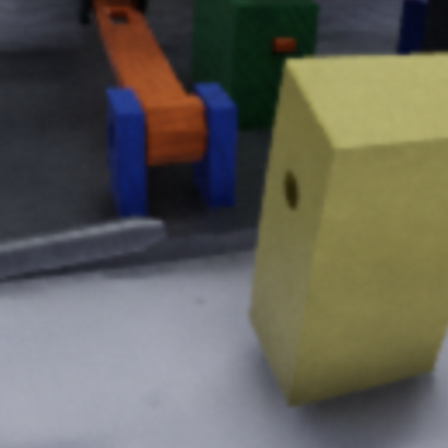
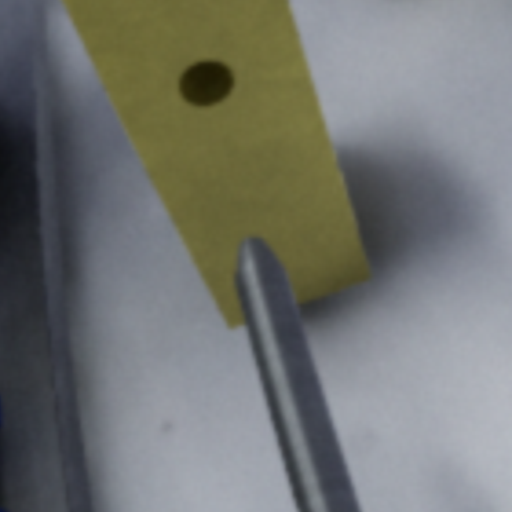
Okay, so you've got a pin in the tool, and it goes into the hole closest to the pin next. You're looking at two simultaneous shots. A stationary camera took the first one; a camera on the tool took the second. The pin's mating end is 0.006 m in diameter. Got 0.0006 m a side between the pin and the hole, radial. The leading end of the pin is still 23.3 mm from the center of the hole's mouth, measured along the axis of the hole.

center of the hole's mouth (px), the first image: [291, 190]
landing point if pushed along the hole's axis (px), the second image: [216, 118]
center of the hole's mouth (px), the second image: [206, 83]
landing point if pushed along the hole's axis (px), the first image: [286, 212]
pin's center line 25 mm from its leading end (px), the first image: [29, 253]
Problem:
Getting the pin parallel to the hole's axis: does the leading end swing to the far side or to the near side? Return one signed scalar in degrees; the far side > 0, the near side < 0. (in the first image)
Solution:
6
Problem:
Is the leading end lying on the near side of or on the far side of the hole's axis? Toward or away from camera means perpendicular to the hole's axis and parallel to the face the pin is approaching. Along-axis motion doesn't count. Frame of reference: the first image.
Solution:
far side
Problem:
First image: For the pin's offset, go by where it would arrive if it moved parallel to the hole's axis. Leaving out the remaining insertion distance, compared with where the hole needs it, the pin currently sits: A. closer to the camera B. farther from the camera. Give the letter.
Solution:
B
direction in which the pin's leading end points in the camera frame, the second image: [-0.30, -0.78, 0.55]
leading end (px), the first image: [164, 227]
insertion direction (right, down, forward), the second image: [-0.30, -0.69, 0.65]
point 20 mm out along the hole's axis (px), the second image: [234, 186]
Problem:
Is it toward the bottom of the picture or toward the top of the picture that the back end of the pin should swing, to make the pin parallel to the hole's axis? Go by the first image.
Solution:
up
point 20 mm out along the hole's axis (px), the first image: [184, 201]
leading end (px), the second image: [251, 242]
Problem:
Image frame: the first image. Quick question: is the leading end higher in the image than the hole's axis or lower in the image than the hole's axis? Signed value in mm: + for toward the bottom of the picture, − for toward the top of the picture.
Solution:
4.0
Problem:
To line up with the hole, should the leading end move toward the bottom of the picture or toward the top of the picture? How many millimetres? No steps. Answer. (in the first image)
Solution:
up, 4.0 mm
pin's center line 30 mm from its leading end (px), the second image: [319, 479]
